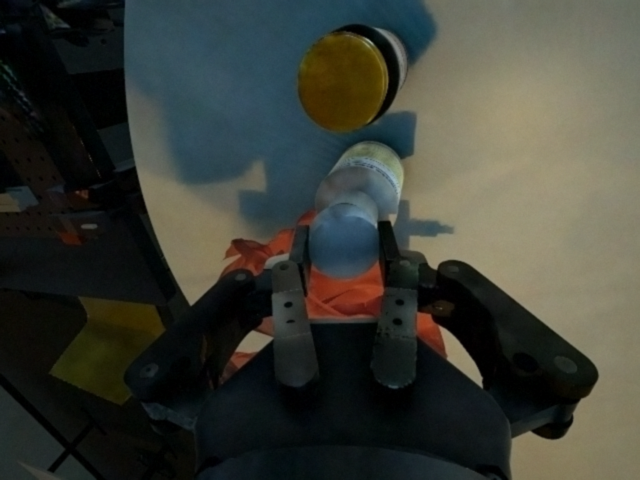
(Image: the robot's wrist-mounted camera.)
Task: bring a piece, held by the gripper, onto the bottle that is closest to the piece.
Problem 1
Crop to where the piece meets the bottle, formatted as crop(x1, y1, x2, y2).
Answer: crop(280, 180, 380, 280)
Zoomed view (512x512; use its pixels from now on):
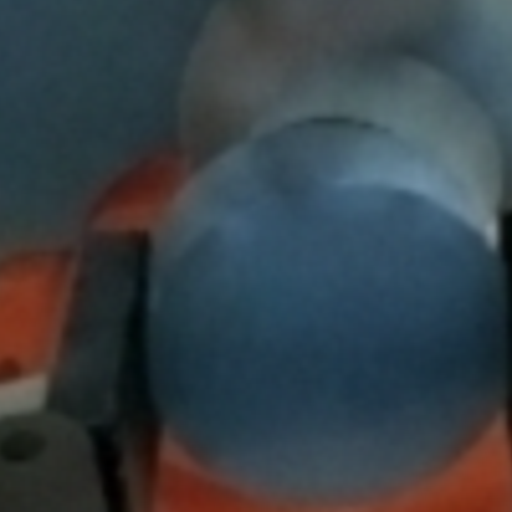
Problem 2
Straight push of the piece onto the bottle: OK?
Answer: No. Tilt the piece's back end 16° left and 10° to the far side, pivoting on its leading end. Then guide it straight on.
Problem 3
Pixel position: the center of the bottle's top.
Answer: [341, 238]
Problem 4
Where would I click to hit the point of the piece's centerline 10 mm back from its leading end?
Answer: [328, 329]
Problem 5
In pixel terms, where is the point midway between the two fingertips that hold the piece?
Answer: [328, 295]
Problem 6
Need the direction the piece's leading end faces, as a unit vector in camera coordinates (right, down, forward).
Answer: [-0.04, -0.47, 0.88]
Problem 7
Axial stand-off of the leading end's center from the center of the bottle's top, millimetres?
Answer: 11.2 mm
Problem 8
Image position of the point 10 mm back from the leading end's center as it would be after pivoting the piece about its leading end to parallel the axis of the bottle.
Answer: [298, 333]
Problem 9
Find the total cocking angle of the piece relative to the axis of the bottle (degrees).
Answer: 19
